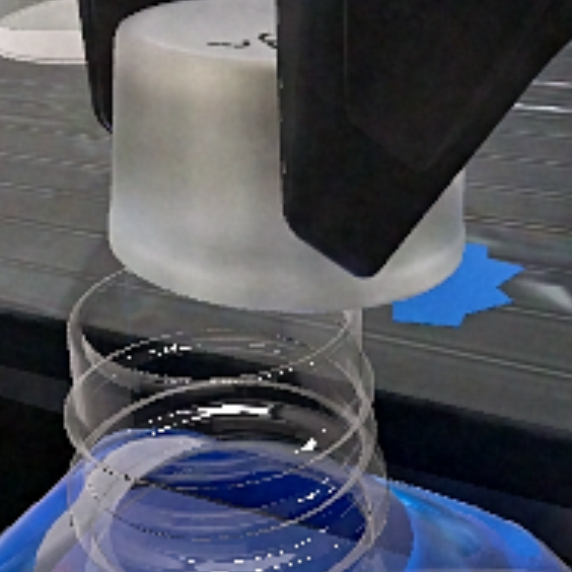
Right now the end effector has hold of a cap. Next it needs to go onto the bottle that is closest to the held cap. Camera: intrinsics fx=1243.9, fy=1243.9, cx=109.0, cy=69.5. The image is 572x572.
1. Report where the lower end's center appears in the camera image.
[282, 237]

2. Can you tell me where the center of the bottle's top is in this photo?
[211, 307]

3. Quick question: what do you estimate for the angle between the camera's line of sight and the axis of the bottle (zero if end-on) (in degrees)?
62°

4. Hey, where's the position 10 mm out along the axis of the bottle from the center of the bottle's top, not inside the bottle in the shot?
[203, 227]

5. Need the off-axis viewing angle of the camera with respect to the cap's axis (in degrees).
68°

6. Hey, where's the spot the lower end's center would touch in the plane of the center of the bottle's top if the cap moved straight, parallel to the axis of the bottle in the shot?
[286, 284]

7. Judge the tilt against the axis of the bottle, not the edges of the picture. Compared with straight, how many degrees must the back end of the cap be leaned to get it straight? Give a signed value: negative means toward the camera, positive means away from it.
-3°

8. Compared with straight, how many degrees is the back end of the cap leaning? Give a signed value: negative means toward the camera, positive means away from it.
+3°

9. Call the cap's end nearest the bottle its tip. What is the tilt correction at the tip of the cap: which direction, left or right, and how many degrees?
Right, 5°

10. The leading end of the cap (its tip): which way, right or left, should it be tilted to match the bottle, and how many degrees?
Right, 5°

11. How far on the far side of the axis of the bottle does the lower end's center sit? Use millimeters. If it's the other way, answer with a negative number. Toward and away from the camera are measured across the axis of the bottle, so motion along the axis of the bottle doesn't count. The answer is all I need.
4.5

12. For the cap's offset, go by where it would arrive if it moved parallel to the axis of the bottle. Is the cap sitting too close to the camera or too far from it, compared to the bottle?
Too far
